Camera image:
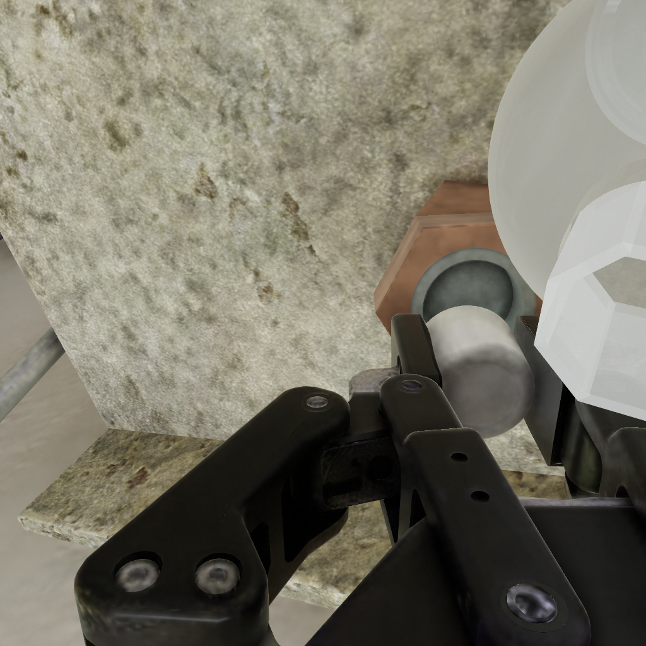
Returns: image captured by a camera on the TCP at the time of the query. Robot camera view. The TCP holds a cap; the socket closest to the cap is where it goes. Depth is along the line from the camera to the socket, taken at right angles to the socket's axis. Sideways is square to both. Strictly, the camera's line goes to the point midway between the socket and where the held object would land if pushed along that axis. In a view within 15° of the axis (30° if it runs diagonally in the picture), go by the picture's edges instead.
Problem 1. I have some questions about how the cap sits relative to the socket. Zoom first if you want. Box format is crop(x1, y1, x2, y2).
crop(340, 180, 620, 460)
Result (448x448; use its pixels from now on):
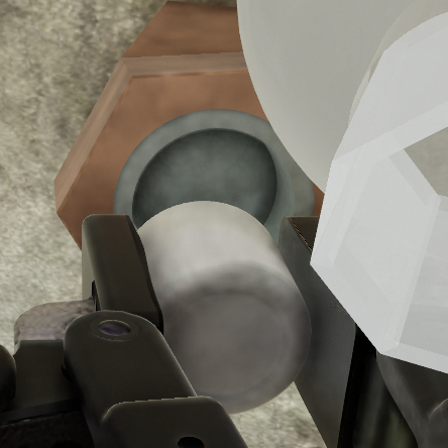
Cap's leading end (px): (198, 274)
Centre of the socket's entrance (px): (213, 207)
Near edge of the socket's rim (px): (175, 138)
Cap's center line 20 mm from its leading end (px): (219, 332)
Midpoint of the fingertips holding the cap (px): (197, 271)
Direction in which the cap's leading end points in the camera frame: [0.04, -0.39, 0.92]
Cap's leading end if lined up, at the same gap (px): (236, 244)
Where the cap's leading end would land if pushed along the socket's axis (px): (179, 233)
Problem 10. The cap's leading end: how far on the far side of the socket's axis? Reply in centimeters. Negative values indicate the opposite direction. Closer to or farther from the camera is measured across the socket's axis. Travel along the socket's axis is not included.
+0.15
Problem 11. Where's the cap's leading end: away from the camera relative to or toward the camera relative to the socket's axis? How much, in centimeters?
Away, 0.15 cm
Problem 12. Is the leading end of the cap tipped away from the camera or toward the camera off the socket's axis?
Toward
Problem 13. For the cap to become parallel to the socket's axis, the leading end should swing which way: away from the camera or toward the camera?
Away
